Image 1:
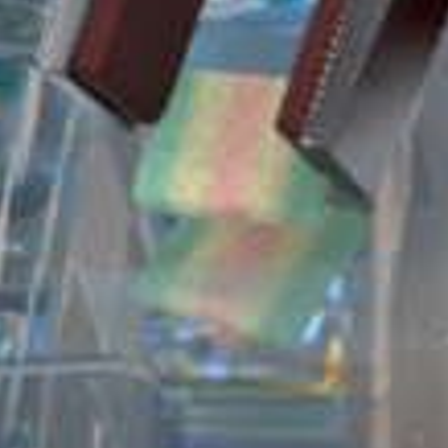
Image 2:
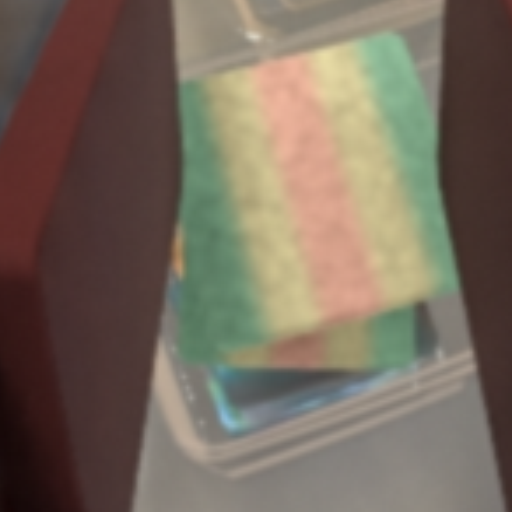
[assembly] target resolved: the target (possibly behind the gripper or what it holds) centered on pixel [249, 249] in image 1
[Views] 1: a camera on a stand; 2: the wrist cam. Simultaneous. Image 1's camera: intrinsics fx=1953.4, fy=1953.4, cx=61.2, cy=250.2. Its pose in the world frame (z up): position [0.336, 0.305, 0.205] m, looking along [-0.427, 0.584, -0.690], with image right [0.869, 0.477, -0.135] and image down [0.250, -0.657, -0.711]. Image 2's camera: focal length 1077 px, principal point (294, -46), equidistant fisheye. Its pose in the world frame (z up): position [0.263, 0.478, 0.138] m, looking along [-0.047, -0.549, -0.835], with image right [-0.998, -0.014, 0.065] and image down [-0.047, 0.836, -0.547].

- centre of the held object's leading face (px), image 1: (240, 154)
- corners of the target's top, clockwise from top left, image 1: (208, 169), (369, 210), (294, 336), (127, 288)
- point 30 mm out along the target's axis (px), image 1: (230, 47)
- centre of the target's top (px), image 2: (299, 246)
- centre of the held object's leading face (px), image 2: (313, 192)
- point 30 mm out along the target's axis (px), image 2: (331, 104)
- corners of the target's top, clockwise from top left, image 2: (188, 131), (411, 139), (418, 366), (175, 360)
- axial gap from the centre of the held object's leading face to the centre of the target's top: 14.5 mm
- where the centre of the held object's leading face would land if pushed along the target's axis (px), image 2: (300, 249)
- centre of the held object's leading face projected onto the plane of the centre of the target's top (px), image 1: (249, 247)

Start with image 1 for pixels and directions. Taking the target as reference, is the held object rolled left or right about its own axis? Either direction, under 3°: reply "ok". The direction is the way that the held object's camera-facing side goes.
right

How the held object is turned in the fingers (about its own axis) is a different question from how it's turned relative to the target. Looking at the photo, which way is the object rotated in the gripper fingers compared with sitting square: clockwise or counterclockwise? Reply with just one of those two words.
counterclockwise

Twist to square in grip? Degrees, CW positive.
+15°

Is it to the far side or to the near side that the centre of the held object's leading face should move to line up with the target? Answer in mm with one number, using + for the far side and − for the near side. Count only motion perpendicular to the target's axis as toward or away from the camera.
-0.2

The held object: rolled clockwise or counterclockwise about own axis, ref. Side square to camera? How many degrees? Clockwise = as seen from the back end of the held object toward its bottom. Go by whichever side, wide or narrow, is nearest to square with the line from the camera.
clockwise, 9°
